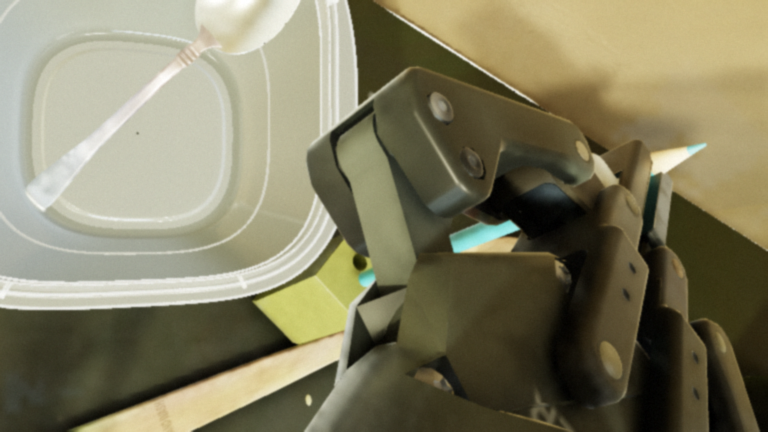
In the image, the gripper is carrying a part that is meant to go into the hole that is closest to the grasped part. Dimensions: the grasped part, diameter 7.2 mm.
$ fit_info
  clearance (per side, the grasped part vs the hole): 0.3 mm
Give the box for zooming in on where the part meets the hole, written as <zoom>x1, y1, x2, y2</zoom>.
<zoom>310, 240, 410, 340</zoom>
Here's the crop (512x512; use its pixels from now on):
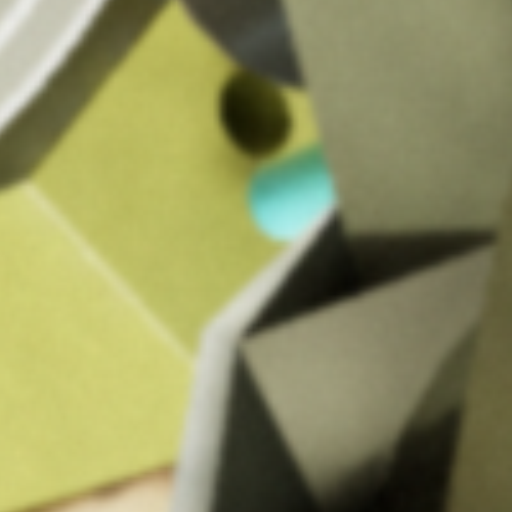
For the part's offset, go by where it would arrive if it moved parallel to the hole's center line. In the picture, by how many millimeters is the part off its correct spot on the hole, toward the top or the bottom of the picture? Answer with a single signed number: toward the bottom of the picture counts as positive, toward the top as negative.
+7.7 mm
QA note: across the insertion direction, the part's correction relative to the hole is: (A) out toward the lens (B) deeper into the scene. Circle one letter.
B
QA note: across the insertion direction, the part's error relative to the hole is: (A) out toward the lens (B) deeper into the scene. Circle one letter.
A
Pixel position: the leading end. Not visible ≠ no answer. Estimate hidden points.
(276, 202)
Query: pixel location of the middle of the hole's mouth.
(255, 113)
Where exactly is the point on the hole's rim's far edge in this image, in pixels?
(287, 100)
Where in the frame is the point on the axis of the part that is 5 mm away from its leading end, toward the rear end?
(311, 188)
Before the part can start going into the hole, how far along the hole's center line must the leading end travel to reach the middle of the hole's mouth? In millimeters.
3.6 mm
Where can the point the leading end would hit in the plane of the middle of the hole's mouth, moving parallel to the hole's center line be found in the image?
(250, 212)
